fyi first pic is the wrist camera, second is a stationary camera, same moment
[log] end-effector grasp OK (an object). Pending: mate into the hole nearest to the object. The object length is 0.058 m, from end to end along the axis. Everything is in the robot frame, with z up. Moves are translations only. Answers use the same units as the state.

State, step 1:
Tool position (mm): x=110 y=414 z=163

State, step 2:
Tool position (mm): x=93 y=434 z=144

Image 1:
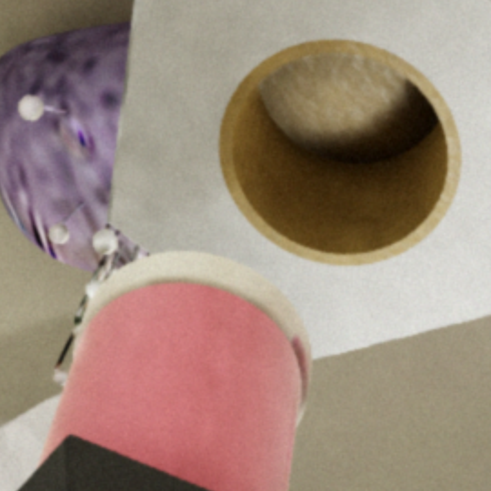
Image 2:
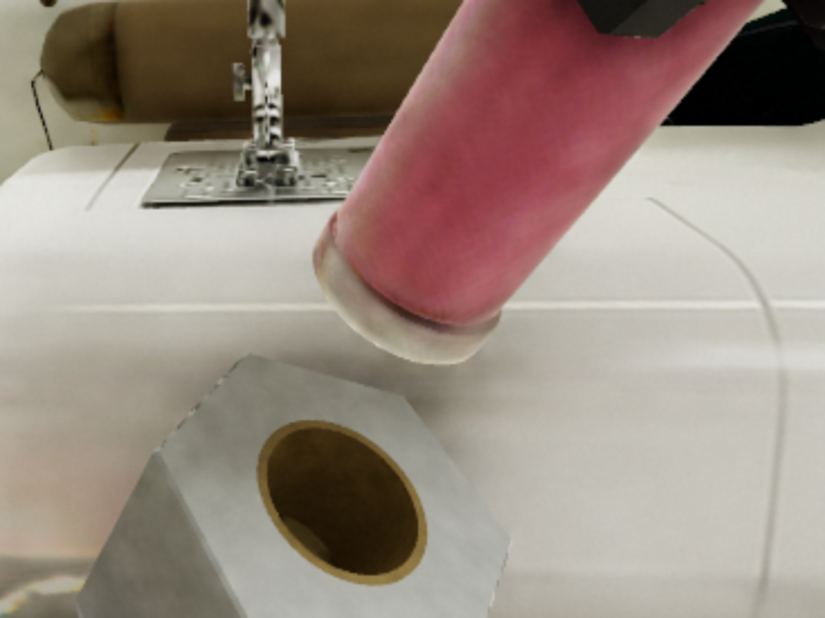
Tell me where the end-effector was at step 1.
x=110 y=414 z=163
